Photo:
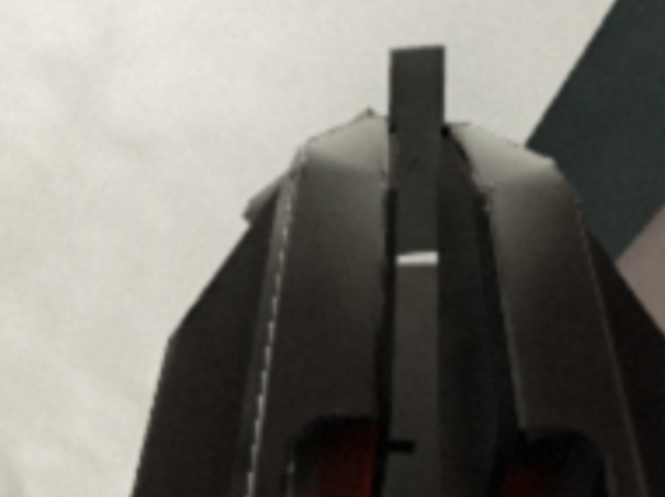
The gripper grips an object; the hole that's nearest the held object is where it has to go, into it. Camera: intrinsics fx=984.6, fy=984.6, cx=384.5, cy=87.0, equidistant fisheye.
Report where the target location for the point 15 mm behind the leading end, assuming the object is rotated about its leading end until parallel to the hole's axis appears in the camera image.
[418, 127]
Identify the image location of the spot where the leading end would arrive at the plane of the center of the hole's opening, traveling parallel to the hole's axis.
[409, 399]
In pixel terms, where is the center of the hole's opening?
[383, 446]
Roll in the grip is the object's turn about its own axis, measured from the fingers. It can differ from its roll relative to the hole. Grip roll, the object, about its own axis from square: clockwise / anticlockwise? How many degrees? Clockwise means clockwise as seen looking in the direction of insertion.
6° anticlockwise
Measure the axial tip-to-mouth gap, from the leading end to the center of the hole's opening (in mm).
20.5
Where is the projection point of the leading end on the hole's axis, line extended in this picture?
[387, 292]
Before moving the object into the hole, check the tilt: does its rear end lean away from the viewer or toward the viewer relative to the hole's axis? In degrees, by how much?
5° away
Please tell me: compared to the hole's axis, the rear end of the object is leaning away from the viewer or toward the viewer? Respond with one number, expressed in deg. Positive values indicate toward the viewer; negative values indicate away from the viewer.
-5
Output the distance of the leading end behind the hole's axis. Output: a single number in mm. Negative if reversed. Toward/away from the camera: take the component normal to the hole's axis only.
9.4
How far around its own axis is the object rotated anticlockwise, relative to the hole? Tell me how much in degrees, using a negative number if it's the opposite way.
7
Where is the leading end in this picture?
[414, 252]
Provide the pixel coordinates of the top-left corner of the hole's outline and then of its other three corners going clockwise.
[353, 438], [415, 439], [415, 453], [352, 452]
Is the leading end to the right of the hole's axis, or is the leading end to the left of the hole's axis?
right
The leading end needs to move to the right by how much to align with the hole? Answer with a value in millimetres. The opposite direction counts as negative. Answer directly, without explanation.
-2.8
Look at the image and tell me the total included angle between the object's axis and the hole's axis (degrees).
6
